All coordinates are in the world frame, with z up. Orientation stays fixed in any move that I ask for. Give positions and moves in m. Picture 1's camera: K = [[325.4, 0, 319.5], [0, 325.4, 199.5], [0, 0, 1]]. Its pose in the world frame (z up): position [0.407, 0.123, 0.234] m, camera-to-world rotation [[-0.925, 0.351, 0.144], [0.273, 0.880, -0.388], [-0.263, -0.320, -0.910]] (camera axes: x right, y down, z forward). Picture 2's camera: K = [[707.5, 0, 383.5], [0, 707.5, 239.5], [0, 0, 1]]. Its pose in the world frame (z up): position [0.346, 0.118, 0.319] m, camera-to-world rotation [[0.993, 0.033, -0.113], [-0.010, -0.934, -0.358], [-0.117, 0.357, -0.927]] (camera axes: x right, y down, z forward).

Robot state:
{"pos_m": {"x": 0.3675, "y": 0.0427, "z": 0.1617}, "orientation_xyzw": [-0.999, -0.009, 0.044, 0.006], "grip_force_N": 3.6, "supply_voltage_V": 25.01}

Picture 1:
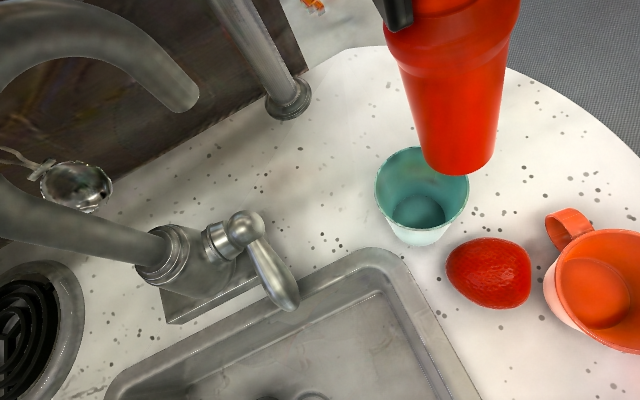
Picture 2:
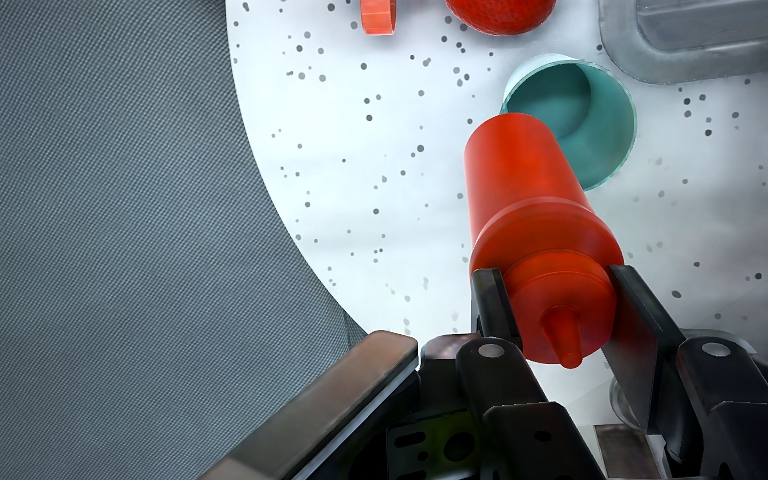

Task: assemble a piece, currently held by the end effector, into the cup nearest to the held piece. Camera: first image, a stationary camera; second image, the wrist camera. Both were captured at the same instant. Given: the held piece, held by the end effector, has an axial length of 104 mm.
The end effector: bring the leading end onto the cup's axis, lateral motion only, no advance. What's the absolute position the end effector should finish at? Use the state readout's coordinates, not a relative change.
{"x": 0.3877, "y": 0.0477, "z": 0.1617}
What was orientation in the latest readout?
[-0.999, -0.009, 0.044, 0.006]
